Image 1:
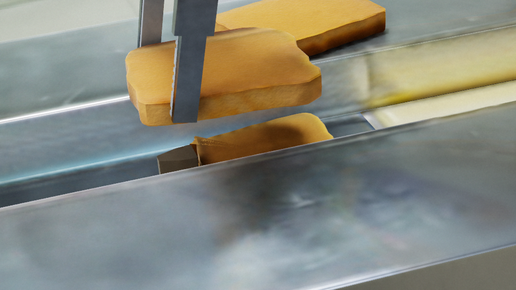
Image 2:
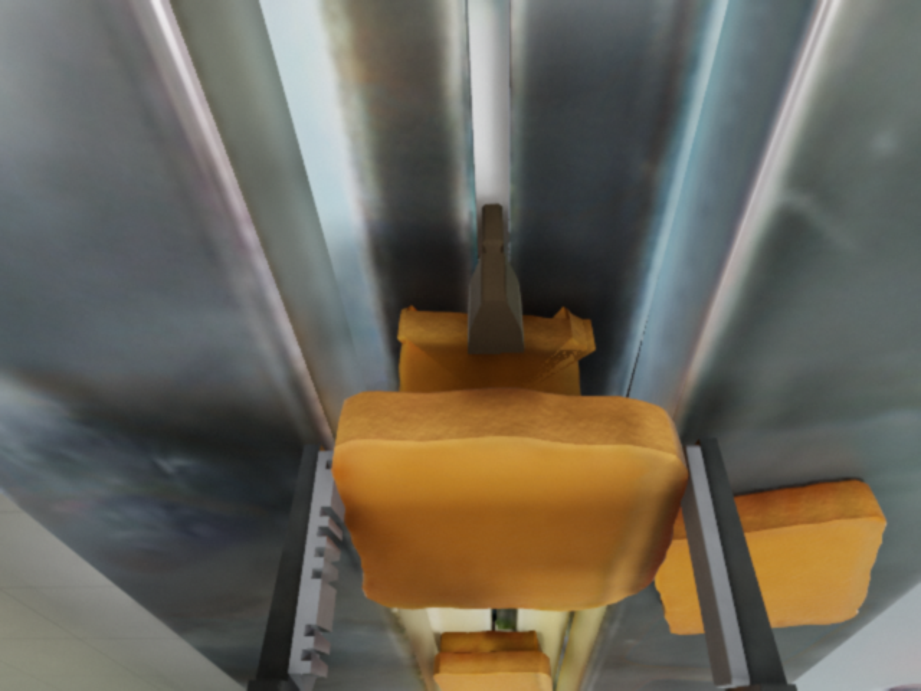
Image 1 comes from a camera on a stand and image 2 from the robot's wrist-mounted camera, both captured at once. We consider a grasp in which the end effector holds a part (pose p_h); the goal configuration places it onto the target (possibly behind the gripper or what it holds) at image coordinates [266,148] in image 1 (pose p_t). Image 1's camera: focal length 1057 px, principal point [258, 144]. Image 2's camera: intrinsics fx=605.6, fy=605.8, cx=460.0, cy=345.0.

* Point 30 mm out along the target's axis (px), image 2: [494, 499]
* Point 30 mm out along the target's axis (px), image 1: [262, 98]
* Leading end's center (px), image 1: [218, 84]
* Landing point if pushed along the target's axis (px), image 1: [225, 153]
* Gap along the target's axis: 41 mm
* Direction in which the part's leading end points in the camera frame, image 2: [0.02, -0.74, 0.67]
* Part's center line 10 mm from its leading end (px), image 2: [507, 532]
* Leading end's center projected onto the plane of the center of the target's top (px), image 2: [502, 374]
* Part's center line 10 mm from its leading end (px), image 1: [217, 67]
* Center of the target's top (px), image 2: [493, 417]
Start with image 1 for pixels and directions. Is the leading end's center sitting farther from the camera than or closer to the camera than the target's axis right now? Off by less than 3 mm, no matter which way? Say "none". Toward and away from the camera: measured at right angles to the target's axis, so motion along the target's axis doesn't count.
none
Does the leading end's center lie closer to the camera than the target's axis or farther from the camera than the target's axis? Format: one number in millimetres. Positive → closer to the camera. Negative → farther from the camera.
2
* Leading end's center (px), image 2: [506, 496]
